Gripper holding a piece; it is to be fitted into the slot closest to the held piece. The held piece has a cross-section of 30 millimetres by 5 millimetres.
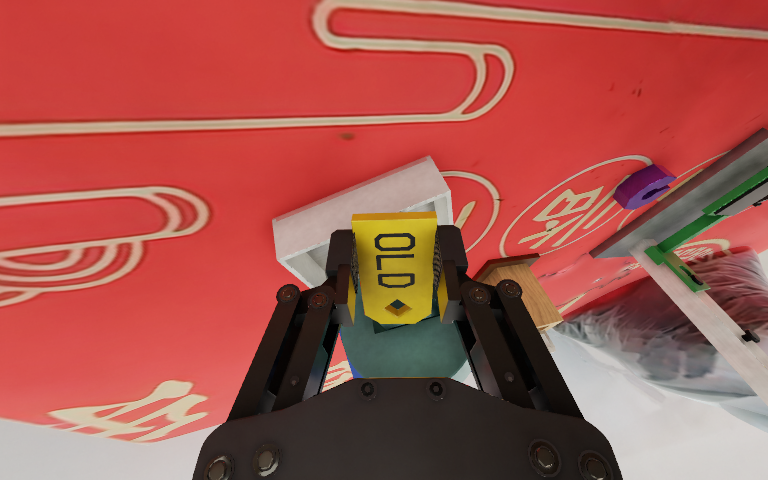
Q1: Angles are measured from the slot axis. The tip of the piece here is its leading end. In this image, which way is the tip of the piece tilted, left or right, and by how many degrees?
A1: Left, 11 degrees

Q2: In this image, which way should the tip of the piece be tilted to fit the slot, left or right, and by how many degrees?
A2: Right, 11 degrees

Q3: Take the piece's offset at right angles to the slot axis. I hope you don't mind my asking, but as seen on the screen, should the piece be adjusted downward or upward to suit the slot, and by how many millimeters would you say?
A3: Upward, 3.9 mm

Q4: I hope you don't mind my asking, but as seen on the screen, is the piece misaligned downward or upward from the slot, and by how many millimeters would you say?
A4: Downward, 3.9 mm

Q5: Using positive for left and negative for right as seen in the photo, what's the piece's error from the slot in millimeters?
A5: +1.8 mm

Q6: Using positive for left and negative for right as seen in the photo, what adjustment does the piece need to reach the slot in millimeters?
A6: -1.8 mm

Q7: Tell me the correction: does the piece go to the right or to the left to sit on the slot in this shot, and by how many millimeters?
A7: To the right, 1.8 millimeters

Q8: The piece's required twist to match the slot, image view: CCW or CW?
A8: CCW

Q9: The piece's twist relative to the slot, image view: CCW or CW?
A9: CW

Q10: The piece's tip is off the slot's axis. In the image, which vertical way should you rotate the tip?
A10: Up

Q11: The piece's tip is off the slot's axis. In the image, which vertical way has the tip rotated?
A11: Down
